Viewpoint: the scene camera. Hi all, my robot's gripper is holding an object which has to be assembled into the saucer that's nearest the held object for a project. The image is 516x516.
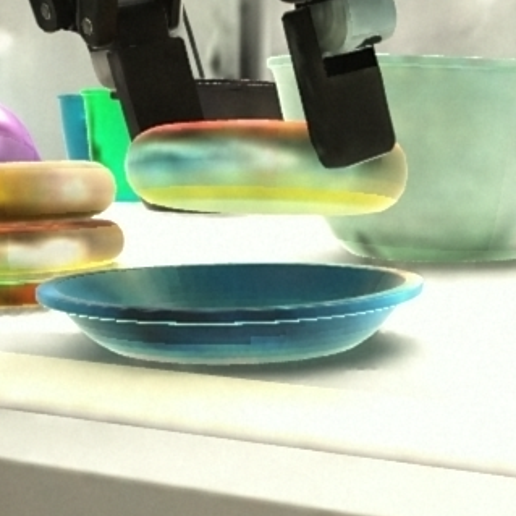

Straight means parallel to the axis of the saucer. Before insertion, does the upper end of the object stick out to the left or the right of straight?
right
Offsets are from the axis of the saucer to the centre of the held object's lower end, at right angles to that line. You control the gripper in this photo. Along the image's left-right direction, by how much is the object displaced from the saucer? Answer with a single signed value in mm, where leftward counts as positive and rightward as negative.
-9 mm
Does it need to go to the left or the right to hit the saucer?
left
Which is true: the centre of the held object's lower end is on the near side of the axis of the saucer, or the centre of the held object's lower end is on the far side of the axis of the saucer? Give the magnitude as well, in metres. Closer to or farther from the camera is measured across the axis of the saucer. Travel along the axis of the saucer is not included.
Hard to tell from this view: probably between 0.002 m to the far side and 0.016 m to the far side. A closer look or another angle would help.
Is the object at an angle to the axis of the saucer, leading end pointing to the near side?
Yes
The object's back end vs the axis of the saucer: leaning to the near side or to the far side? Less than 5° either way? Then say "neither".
Far side
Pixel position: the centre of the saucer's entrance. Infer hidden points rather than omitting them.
(231,283)
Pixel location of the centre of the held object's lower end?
(265,208)
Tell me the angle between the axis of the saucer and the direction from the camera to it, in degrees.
83
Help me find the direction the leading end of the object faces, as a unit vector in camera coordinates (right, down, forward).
[-0.03, 1.00, 0.02]
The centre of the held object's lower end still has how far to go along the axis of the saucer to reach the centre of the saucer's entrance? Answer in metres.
0.019 m
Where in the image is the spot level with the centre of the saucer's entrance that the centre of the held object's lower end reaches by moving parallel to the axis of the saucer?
(267,279)
